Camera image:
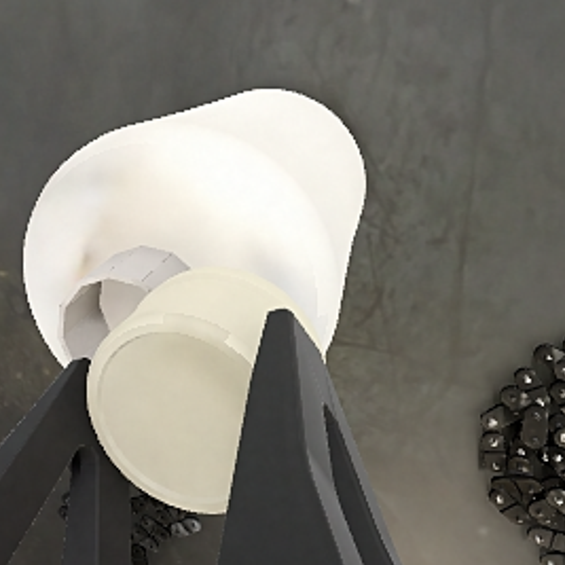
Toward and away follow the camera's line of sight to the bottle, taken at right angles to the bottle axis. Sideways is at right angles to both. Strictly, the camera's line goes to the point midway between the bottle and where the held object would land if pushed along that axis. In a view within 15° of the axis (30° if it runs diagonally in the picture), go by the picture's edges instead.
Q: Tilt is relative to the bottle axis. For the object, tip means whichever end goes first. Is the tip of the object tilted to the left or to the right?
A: The tip is tilted to the right.

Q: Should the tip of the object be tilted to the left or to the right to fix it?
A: The tip should be tilted to the left.

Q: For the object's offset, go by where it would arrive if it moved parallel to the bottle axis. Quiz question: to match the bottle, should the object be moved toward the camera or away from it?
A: Away from it

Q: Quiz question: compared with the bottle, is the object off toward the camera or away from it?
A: Toward it

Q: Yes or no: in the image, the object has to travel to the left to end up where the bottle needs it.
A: Yes
